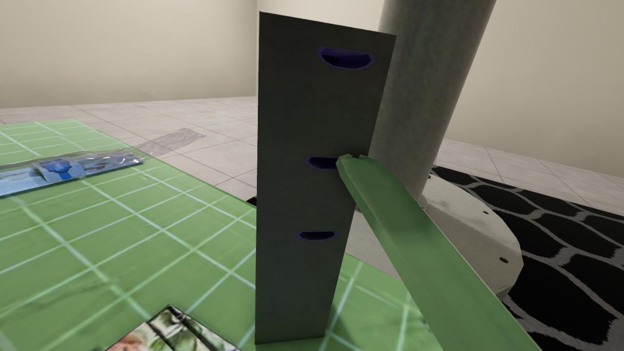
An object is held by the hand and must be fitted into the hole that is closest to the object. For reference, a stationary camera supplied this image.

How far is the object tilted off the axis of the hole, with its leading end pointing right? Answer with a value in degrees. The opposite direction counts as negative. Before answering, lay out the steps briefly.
Leading end at [353, 157]
30 mm back along its center line: [403, 228]
If it were straight, that would be at [407, 220]
The difference has a component of 2.1 px left
At about 5.13 px/mm, that's 2.1 / 5.13 = 0.4 mm
Its back end leans asin(0.4 / 30) = 1° that way, so its leading end points right
Answer: 1
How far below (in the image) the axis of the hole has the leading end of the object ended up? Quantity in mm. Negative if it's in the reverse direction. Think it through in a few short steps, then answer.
Leading end at [353, 157], hole at [329, 163]
Gap along the axis ≈ 15.8 mm
Pushed straight in, it lands at [339, 141]
Its miss has a component of 21.7 px up in the image
Scale that way ≈ 2.56 px/mm
Offset = 21.7 / 2.56 = 8.5 mm
Answer: -8.5
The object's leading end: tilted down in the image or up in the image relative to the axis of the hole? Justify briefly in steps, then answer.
Leading end at [353, 157]
30 mm back along its center line: [403, 228]
If it were straight, that would be at [407, 220]
The difference has a component of 7.8 px down in the image
At about 4.49 px/mm, that's 7.8 / 4.49 = 1.7 mm
Its back end leans asin(1.7 / 30) = 3° that way, so its leading end points up in the image
Answer: up
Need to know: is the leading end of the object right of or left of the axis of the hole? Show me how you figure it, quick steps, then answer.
Leading end at [353, 157], hole at [329, 163]
Gap along the axis ≈ 15.8 mm
Pushed straight in, it lands at [339, 141]
Its miss has a component of 9.1 px right
Scale that way ≈ 2.65 px/mm
Offset = 9.1 / 2.65 = 3.4 mm
Answer: right
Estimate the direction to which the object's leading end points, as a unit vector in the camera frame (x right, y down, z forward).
[-0.15, -0.50, 0.85]
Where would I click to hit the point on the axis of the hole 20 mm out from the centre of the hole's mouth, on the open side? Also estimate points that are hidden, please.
[344, 190]
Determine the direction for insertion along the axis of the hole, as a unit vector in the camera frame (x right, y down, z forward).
[-0.16, -0.45, 0.88]
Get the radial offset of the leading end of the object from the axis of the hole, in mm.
9.1
